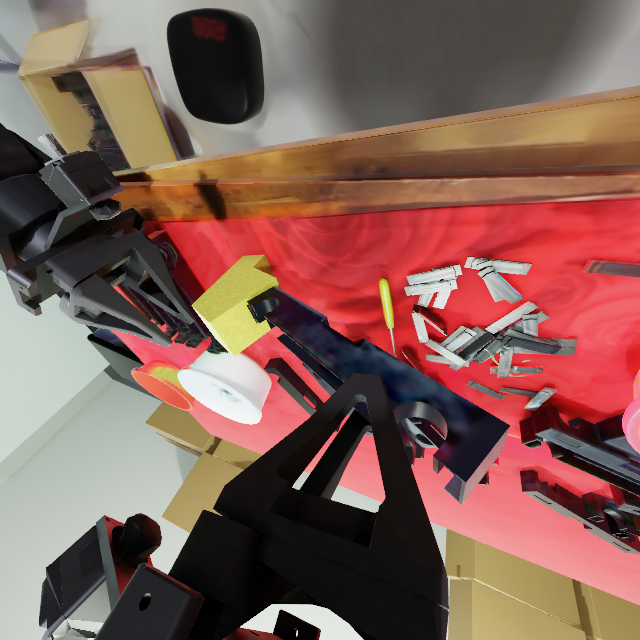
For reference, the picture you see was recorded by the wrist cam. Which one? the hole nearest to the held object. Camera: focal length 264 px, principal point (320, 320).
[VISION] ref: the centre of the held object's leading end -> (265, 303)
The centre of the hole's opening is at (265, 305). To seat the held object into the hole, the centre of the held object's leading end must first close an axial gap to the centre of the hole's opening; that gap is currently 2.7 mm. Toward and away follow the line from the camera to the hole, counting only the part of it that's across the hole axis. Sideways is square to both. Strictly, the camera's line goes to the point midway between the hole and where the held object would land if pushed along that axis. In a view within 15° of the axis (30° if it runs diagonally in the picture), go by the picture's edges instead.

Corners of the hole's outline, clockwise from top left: (246, 305), (273, 287), (281, 306), (256, 324)
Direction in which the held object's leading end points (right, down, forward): [-0.58, -0.37, 0.72]
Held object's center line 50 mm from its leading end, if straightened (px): (298, 322)
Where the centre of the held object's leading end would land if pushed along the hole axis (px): (263, 302)

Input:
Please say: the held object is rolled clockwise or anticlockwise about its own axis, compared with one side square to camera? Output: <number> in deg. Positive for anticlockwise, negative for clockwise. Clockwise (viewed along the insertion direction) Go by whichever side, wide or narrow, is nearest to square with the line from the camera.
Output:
-25

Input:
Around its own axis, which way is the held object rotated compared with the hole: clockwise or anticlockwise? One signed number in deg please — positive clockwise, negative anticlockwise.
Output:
+2

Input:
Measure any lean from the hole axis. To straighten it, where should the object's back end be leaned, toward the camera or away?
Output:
It should be leaned away from the camera.

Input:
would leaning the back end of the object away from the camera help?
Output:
yes

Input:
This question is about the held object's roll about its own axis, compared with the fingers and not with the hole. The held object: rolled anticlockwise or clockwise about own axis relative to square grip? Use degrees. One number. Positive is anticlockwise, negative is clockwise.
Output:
-1

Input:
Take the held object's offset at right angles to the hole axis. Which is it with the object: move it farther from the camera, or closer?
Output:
Move it farther from the camera, 3 mm.

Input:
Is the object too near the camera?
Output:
Yes
